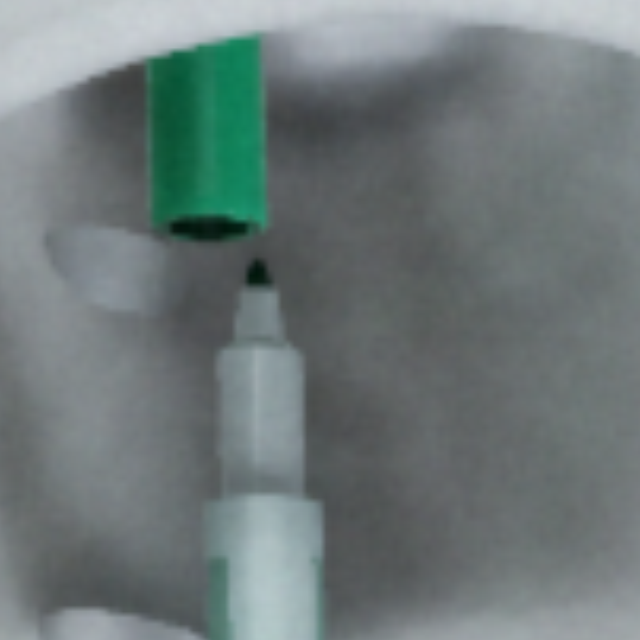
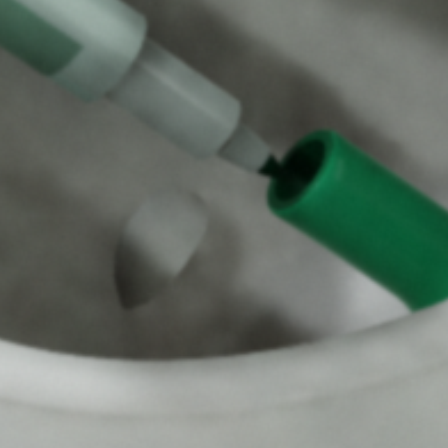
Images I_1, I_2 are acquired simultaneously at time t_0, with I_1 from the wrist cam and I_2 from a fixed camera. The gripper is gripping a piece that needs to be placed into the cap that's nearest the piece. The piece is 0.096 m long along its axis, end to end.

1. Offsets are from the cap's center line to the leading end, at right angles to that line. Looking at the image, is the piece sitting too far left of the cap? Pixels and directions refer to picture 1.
No
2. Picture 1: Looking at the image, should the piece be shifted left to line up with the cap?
Yes
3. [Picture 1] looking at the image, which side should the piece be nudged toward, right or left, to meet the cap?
left
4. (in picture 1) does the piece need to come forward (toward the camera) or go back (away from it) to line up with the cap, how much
back, 1.7 mm
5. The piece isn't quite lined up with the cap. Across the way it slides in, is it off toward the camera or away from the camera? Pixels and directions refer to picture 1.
toward
